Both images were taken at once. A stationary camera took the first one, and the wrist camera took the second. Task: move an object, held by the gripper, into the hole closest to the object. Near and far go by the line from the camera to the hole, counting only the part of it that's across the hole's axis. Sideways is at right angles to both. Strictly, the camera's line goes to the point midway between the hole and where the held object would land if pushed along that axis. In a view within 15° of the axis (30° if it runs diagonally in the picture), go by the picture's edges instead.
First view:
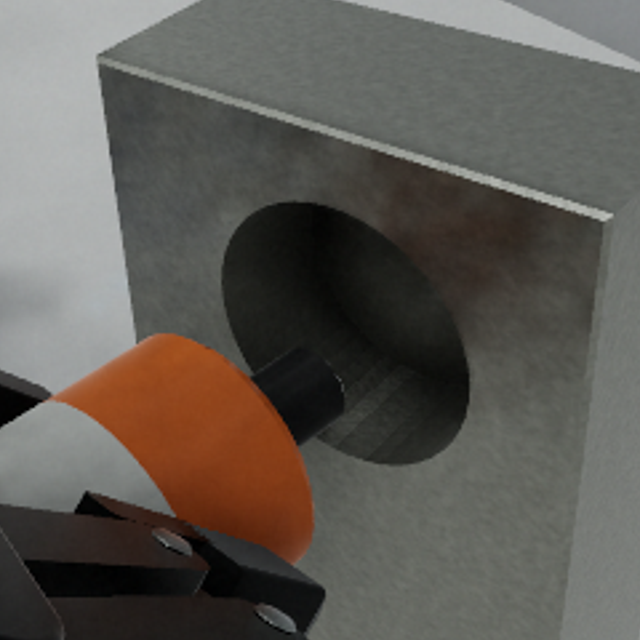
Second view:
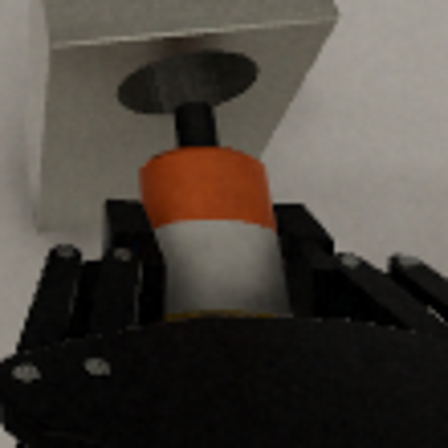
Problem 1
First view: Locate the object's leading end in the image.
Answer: (317, 382)

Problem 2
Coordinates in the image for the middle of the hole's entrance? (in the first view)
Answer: (337, 338)

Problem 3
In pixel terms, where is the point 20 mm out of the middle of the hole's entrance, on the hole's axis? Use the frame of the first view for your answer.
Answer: (218, 439)

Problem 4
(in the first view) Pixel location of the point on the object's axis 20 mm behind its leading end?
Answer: (176, 480)

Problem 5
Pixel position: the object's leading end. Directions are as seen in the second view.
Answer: (193, 108)

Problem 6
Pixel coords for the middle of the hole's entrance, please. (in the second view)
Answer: (187, 84)

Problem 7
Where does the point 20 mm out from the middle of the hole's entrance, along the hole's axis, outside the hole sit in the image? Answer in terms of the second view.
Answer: (210, 172)

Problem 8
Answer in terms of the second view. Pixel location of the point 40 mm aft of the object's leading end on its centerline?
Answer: (217, 303)

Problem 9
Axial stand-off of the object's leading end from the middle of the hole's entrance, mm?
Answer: 4.6 mm

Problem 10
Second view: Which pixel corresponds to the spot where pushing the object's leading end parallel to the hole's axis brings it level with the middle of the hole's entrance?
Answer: (188, 89)

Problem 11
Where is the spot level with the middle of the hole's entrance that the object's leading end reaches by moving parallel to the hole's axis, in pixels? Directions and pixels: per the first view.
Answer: (343, 360)

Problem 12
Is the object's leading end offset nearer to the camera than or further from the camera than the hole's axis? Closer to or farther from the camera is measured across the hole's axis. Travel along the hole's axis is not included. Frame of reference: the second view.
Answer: further

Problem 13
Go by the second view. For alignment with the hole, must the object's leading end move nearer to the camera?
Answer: yes

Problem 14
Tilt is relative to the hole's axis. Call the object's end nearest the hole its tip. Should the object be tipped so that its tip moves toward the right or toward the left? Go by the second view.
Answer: Its tip should move toward the left.

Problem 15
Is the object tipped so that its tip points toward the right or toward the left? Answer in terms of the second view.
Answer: Its tip points toward the right.

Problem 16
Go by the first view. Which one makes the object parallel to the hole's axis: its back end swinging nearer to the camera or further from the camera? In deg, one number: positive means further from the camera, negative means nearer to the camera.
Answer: -5.9

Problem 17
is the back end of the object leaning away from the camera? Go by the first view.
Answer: yes

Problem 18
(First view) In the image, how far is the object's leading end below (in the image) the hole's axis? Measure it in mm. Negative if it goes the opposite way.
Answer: 2.2
